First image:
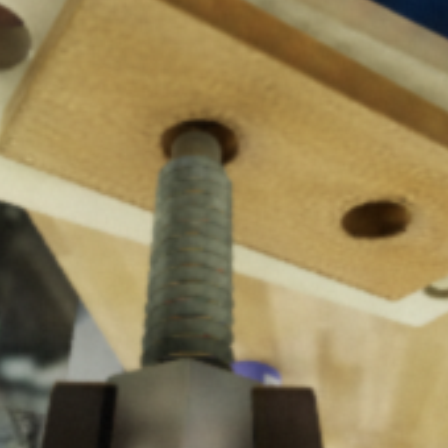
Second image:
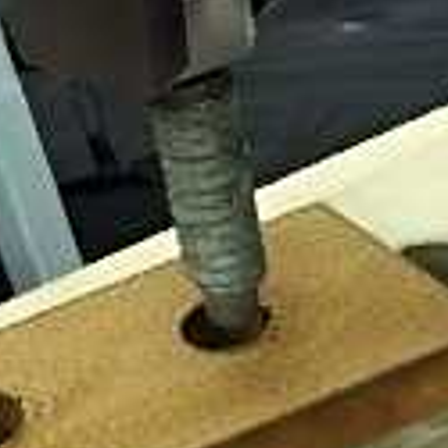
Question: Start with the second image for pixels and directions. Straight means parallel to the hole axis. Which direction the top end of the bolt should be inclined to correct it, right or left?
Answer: It should be inclined to the left.
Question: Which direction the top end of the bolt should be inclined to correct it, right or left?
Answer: It should be inclined to the left.
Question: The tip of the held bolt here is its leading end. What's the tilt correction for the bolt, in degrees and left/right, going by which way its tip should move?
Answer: 5° right
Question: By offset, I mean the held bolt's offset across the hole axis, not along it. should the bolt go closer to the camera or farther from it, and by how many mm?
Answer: farther from the camera, 0.8 mm
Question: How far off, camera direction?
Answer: 0.8 mm too close to the camera.
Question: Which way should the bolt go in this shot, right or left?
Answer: It should go left.
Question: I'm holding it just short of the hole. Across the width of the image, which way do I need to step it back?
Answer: To the left.
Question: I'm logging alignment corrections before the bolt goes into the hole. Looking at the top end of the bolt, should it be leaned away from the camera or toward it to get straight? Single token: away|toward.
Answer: away
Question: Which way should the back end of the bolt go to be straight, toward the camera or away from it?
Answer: Away from the camera, by 5°.
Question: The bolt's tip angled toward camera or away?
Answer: away
